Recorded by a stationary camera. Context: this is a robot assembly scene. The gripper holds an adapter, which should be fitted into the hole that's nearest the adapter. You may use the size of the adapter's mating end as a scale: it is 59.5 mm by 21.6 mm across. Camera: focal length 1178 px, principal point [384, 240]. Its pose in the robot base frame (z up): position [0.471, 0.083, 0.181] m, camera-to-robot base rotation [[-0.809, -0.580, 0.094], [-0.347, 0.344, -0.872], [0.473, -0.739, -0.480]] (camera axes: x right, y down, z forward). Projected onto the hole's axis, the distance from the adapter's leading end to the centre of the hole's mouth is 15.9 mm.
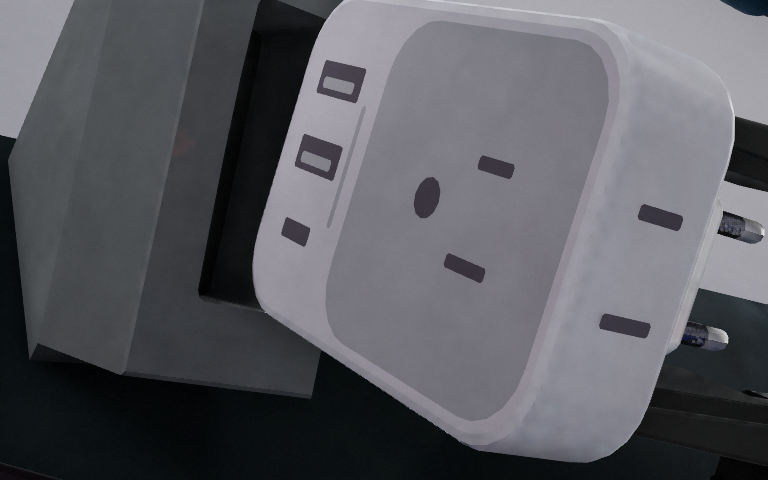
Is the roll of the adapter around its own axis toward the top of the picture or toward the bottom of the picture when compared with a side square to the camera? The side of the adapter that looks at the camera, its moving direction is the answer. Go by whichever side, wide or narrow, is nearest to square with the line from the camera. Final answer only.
down
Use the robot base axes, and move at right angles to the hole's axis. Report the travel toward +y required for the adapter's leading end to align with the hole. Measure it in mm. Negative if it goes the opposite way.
2
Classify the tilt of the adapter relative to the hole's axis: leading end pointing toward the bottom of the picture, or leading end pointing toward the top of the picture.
up
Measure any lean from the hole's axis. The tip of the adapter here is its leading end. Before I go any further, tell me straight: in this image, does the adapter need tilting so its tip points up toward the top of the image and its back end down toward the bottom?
No
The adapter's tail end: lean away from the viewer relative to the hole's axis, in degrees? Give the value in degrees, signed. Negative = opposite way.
-8
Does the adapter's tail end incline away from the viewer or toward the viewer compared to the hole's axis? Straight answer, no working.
toward
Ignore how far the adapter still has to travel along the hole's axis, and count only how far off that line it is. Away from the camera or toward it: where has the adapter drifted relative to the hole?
Away from it
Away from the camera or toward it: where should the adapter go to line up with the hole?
Toward it
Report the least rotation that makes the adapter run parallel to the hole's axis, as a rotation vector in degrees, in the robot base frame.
[9, 5, 6]
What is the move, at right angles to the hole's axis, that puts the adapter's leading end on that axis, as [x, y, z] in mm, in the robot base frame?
[0.2, 1.6, -1.0]
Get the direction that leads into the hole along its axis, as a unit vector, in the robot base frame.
[0.64, -0.48, -0.60]
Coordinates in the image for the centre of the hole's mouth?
[273, 158]
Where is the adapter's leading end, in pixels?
[327, 156]
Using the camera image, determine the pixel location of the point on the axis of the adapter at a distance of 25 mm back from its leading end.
[397, 181]
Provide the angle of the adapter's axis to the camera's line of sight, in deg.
30
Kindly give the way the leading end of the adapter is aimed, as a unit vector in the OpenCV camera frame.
[-0.51, -0.23, 0.83]
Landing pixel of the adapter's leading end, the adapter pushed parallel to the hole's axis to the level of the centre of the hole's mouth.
[279, 153]
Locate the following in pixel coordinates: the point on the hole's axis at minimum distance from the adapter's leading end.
[321, 161]
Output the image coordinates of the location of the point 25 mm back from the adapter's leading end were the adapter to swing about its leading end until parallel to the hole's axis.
[414, 161]
